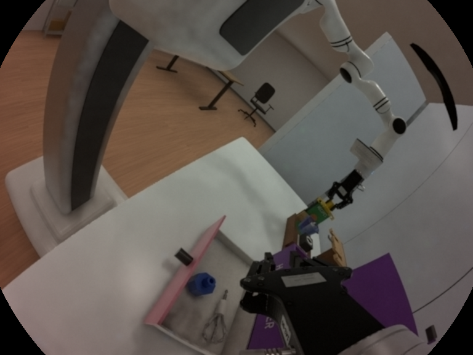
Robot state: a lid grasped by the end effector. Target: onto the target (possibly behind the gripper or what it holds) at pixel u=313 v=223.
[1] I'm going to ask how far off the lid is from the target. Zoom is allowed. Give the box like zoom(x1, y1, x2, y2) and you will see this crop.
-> zoom(260, 170, 360, 270)
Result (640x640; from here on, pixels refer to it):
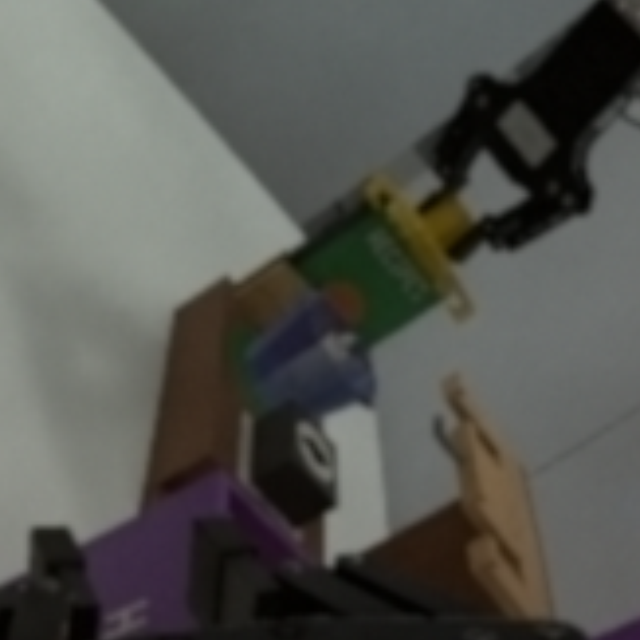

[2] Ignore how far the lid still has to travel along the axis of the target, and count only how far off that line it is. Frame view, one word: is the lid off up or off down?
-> up

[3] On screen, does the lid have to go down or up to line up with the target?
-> Down

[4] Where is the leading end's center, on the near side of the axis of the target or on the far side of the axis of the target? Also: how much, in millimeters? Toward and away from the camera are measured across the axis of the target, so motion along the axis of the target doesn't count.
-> Unclear from this view: somewhere between 21 mm to the near side and 10 mm to the far side. I'd look again from closer, or from another side.

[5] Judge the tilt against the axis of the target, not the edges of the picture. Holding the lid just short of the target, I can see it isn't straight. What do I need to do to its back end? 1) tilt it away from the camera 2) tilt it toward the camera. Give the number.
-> 2

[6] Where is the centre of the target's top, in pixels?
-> (343, 343)

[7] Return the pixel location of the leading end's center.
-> (410, 256)

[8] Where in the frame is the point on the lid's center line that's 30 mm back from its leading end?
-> (457, 221)

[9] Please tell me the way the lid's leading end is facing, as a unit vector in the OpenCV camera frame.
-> [-0.78, 0.58, 0.23]

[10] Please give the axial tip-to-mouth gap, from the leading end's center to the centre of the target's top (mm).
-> 56 mm

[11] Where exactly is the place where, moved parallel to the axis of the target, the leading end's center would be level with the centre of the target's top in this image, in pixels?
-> (323, 314)
